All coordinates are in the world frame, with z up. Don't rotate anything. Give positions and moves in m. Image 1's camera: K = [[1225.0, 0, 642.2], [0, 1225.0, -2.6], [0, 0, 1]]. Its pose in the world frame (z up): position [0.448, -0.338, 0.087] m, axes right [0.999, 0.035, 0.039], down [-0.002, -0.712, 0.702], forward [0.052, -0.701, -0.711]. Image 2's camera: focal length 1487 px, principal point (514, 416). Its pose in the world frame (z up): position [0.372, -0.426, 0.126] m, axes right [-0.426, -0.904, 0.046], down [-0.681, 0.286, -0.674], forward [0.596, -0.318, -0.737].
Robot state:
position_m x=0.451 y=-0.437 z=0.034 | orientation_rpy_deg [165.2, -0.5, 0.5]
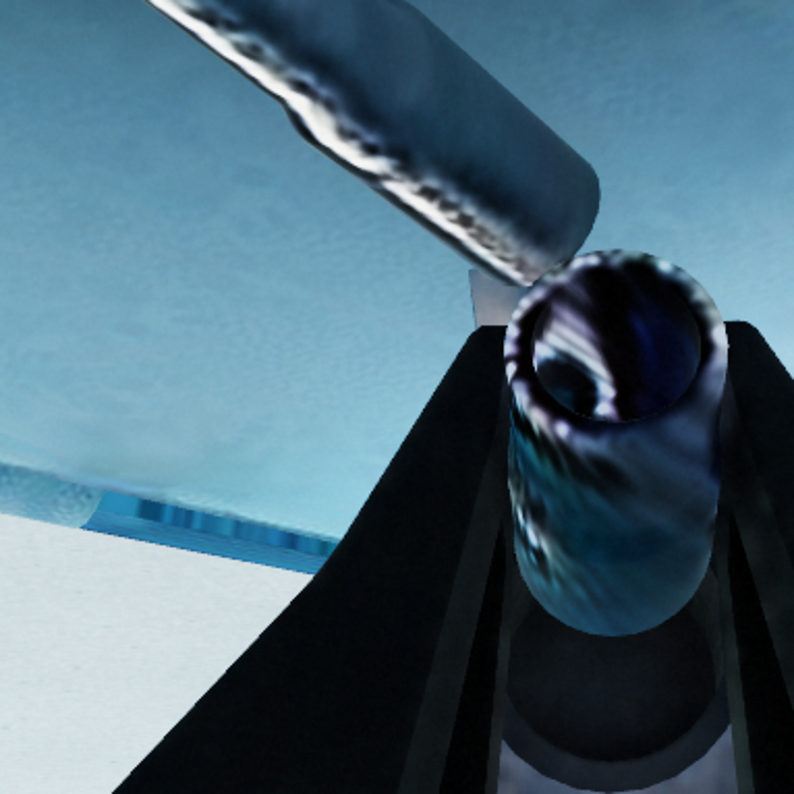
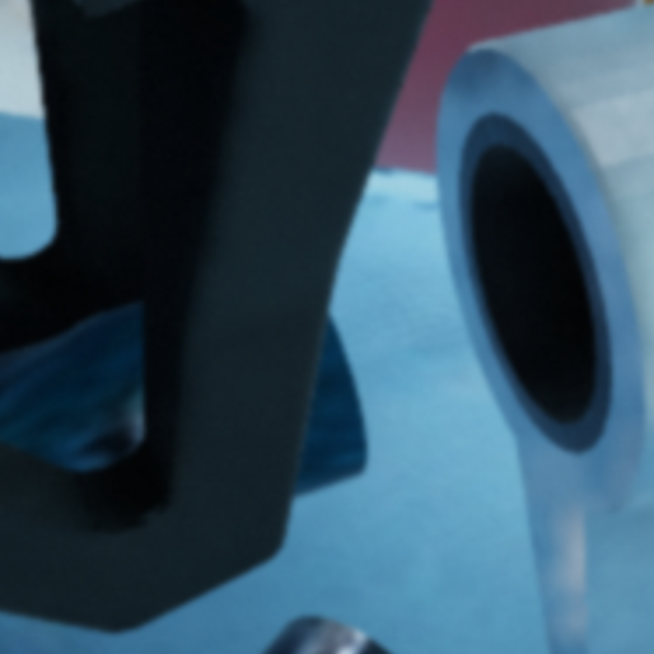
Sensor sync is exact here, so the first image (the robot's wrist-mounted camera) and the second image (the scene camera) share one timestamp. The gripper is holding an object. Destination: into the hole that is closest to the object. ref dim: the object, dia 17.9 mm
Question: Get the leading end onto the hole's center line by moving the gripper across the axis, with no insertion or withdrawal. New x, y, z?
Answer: x=0.451 y=-0.437 z=0.036
